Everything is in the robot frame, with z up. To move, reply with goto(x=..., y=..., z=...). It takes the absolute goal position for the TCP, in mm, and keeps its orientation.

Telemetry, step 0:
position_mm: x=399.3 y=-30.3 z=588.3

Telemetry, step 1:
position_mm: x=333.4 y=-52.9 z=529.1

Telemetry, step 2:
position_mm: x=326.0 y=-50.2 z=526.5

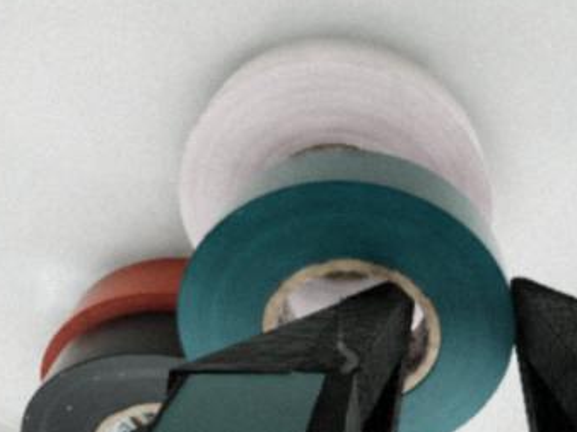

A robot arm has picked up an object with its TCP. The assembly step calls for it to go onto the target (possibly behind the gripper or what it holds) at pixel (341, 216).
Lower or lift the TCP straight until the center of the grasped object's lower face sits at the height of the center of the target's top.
goto(x=326.0, y=-50.2, z=506.1)
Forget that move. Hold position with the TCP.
goto(x=326.0, y=-50.2, z=526.5)
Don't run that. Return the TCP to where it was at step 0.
goto(x=399.3, y=-30.3, z=588.3)
